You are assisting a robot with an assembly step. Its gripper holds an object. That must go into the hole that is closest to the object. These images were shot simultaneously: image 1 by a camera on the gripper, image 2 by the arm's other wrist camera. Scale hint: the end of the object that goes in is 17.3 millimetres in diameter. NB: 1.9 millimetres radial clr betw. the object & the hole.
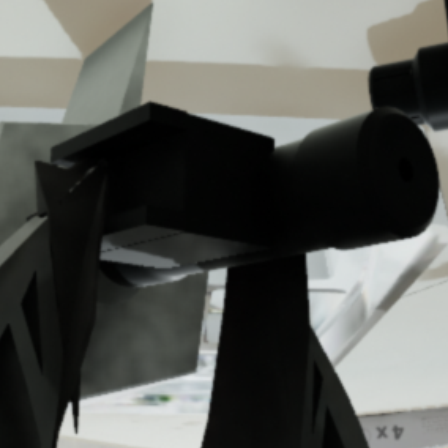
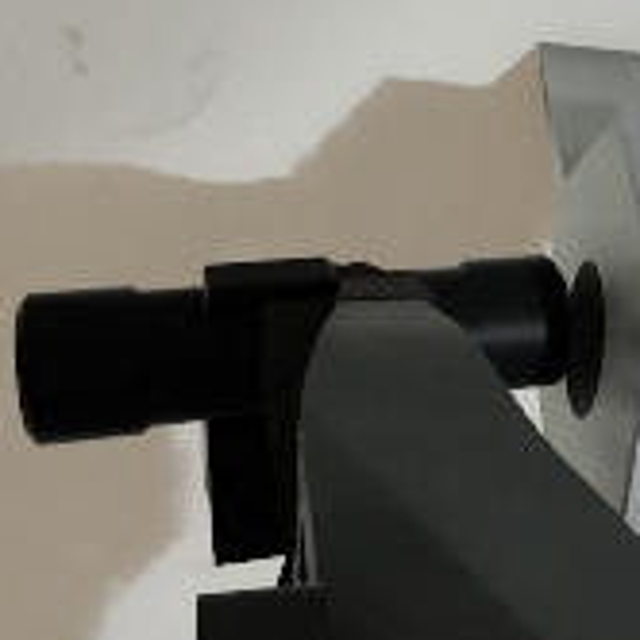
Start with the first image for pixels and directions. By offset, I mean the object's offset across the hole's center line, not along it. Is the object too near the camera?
No
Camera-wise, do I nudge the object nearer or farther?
nearer
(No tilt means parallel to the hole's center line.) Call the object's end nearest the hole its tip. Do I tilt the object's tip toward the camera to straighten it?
Yes.
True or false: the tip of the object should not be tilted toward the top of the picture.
True
